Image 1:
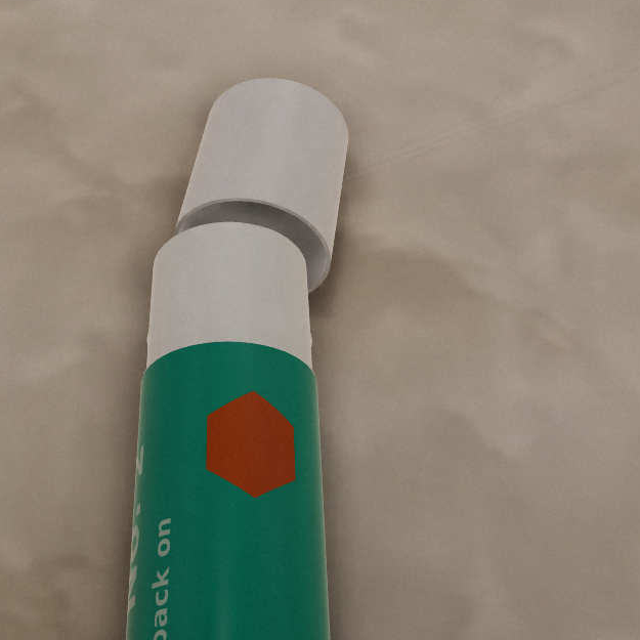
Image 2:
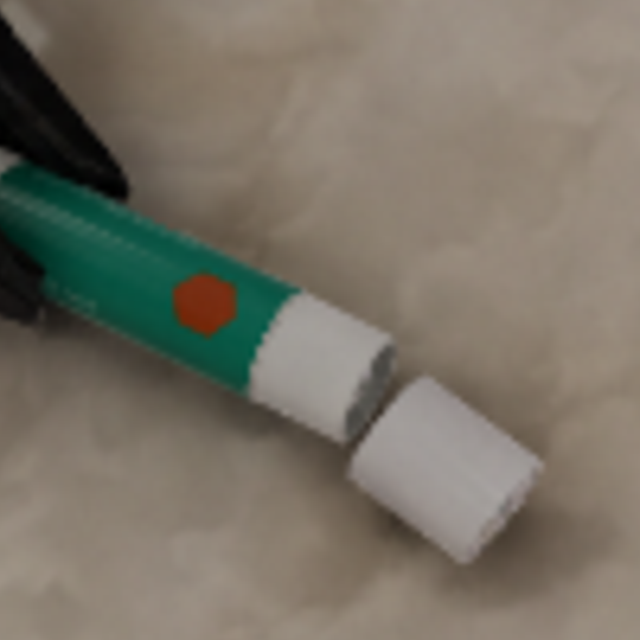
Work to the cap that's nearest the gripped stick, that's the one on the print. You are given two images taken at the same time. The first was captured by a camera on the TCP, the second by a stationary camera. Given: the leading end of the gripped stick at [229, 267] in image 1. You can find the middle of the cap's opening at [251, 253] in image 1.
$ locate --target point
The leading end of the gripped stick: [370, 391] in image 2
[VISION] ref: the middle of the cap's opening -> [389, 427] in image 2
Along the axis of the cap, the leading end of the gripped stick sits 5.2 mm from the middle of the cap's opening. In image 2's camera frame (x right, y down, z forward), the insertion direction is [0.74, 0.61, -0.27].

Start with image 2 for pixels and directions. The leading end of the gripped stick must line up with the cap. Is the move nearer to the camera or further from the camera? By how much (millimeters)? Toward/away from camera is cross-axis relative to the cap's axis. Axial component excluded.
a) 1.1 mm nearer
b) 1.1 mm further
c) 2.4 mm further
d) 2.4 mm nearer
c
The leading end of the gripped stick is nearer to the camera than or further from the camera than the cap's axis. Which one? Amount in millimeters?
2.4 mm nearer
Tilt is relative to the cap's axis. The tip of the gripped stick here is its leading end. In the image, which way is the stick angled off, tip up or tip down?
Tip up
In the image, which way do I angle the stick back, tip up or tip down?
Tip down
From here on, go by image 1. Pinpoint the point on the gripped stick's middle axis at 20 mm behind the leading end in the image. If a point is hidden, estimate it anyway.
[228, 421]
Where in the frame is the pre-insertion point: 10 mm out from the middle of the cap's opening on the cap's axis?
[237, 318]
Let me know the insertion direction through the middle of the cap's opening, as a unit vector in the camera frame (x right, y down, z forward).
[0.19, -0.75, 0.63]
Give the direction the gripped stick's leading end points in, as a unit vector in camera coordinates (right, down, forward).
[0.02, -0.80, 0.60]
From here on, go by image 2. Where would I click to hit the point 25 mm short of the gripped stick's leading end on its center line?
[231, 323]
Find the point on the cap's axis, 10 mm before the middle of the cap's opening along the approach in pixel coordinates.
[338, 389]
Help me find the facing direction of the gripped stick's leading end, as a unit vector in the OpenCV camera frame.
[0.84, 0.46, -0.30]
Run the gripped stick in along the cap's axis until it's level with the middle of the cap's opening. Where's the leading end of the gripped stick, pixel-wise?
[397, 411]
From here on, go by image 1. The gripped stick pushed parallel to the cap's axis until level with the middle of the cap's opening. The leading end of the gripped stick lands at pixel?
[237, 234]
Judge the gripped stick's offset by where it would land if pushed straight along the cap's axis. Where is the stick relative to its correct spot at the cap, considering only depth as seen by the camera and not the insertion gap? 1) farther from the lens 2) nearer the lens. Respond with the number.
2
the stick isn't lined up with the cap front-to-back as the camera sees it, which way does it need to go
back, away from the camera
